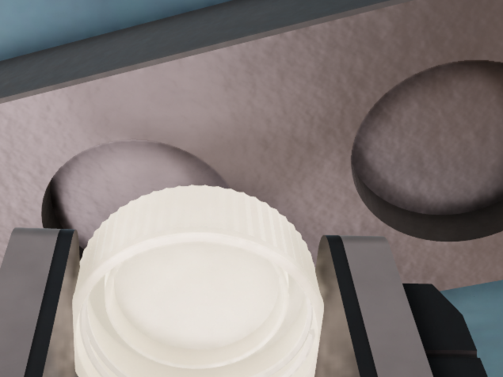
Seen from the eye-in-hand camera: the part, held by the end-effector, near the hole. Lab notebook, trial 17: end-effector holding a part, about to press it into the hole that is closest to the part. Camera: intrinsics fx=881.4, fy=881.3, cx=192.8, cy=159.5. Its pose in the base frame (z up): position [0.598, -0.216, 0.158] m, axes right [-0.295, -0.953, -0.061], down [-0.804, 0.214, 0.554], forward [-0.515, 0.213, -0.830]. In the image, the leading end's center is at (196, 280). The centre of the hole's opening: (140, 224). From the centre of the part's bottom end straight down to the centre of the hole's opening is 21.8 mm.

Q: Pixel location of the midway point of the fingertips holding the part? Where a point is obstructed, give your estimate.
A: (197, 332)

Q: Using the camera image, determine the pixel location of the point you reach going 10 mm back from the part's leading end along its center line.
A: (196, 335)

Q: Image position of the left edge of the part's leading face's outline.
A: (78, 269)

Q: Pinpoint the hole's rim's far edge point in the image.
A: (132, 297)

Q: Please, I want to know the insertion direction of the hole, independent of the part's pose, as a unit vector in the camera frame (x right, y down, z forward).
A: [0.06, -0.55, 0.83]

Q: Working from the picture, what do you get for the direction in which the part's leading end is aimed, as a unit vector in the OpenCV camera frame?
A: [0.00, -0.51, 0.86]

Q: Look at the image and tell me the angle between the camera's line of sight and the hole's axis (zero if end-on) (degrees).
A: 39°

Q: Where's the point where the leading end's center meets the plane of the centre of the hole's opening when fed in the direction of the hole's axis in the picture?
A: (205, 179)

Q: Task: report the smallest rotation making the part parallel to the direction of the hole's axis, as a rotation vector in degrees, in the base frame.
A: [-4, -2, 0]

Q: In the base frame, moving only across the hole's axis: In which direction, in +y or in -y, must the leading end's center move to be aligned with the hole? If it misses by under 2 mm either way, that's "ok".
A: +y

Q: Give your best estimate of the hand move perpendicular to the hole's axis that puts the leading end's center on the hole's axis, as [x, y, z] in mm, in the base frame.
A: [-5.4, 11.7, 0.0]

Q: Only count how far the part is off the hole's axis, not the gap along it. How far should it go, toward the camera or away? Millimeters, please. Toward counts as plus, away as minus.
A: -9.7 mm

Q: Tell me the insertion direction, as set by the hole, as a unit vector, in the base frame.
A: [0.00, 0.00, -1.00]

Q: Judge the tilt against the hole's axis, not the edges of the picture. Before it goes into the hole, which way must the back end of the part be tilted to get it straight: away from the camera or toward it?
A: The back end must be tilted 4° away from the camera.

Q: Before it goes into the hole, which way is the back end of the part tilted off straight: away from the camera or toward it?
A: The back end is tilted 4° toward the camera.

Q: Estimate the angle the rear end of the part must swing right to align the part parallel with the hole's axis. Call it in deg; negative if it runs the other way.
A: -3

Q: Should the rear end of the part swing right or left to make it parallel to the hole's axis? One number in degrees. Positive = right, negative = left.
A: -3

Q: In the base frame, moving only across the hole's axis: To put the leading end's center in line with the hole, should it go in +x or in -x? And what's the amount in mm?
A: -x, 5.4 mm
